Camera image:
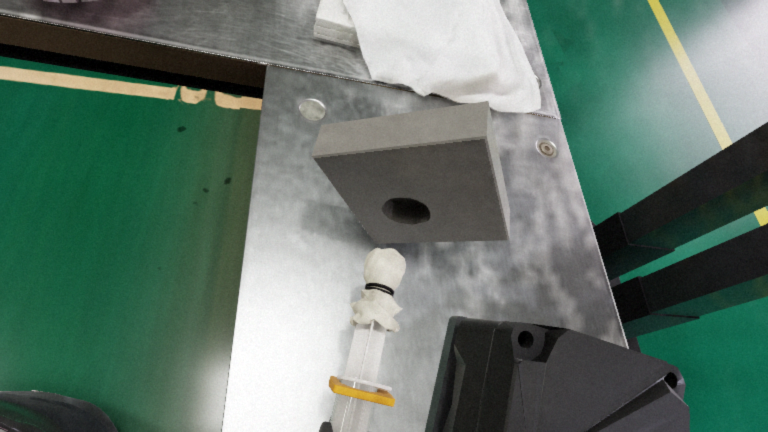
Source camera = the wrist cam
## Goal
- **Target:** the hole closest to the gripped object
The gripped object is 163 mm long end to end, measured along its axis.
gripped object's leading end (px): (389, 250)
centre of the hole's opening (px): (406, 211)
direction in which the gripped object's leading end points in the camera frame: [0.21, -0.89, 0.40]
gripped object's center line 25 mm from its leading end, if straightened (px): (380, 300)
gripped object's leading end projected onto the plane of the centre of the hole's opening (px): (396, 209)
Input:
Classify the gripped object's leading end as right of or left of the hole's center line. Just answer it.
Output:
left
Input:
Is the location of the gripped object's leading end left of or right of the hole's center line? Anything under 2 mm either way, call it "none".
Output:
left
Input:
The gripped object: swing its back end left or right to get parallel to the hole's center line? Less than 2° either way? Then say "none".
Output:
right
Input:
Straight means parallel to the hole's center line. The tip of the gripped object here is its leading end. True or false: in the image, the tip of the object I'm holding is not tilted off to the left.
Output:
True
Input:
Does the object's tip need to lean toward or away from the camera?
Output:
It needs to lean away from the camera.
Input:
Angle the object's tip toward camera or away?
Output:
away
